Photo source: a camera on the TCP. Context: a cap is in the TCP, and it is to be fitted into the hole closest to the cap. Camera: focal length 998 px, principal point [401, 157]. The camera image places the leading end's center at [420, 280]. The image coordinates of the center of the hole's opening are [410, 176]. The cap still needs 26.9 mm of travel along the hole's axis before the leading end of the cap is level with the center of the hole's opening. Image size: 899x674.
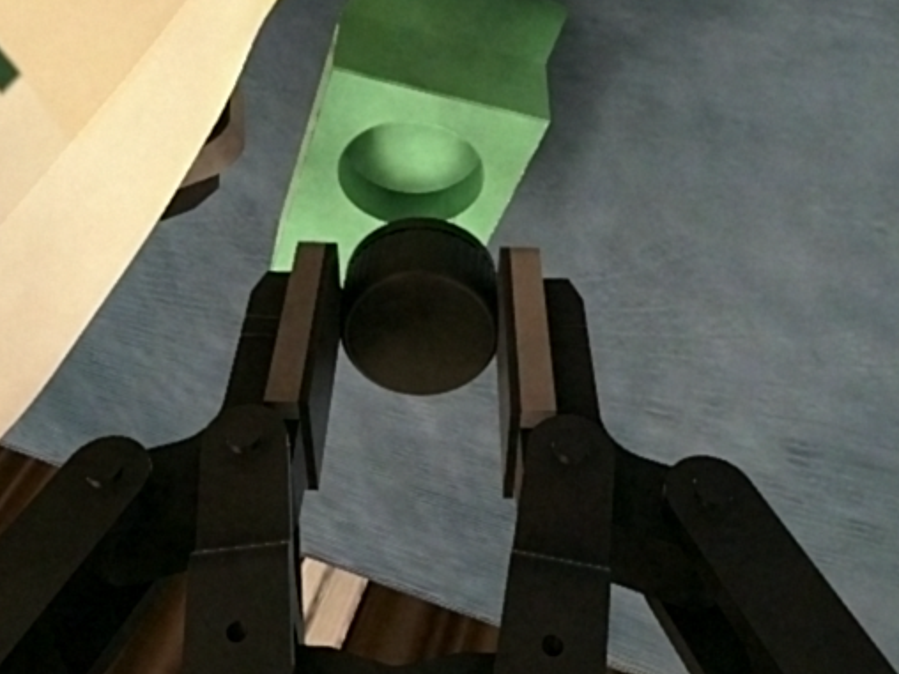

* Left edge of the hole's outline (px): [337, 171]
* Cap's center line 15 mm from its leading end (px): [420, 330]
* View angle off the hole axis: 44.2 deg
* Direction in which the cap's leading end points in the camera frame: [0.02, -0.47, 0.88]
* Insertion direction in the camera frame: [0.05, -0.68, 0.73]
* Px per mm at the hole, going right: 4.8
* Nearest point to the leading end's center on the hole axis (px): [404, 274]
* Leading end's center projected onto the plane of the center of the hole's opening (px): [425, 181]

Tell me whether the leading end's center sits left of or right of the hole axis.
Right

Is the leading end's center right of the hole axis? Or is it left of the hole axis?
Right

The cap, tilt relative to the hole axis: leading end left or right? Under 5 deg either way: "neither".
neither

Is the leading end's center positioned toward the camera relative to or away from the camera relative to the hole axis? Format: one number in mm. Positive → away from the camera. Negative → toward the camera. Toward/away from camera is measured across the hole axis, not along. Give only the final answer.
1.5

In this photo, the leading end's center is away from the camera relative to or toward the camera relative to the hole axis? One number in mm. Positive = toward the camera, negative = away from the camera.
-1.5

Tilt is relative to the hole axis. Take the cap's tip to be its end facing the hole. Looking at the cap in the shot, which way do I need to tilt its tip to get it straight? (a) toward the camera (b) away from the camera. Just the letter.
a

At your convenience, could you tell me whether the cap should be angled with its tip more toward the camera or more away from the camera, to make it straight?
Toward
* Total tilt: 14.9 deg
